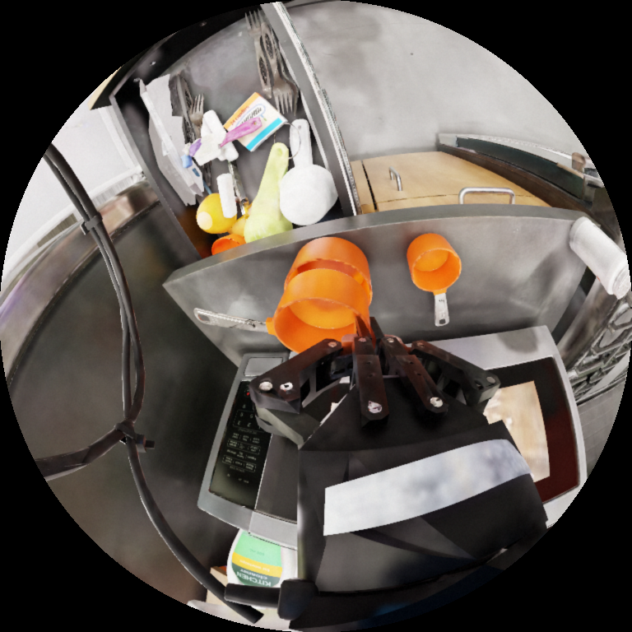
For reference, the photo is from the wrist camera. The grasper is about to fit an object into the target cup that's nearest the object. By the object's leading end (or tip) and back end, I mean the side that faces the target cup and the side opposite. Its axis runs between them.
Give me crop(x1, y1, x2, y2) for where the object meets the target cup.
crop(190, 170, 400, 380)
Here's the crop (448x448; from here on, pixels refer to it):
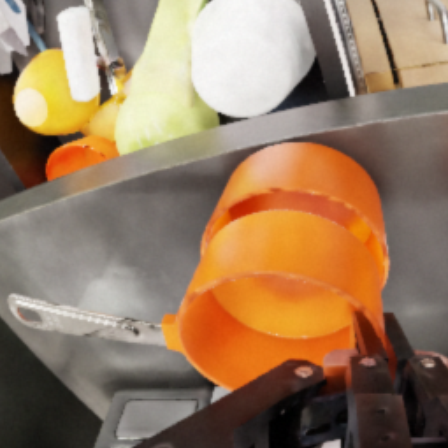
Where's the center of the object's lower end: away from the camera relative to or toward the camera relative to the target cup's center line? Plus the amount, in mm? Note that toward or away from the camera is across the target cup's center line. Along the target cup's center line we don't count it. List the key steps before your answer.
Leading end at [289, 281], target cup at [293, 267]
Gap along the axis ≈ 28.2 mm
Pushed straight in, it lands at [296, 235]
Its miss has a component of 31.9 px toward the camera
Scale that way ≈ 1.66 px/mm
Offset = 31.9 / 1.66 = 19.2 mm
=> 19.2 mm toward
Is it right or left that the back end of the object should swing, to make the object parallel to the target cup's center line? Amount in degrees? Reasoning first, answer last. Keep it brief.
Leading end at [289, 281]
30 mm back along its center line: [279, 340]
If it were straight, that would be at [279, 340]
The difference has a component of 0.1 px left
At about 2.85 px/mm, that's 0.1 / 2.85 = 0.0 mm
Its back end leans asin(0.0 / 30) = 0° that way
=> 0 deg
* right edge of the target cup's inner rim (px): [381, 282]
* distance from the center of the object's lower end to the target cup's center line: 19.2 mm
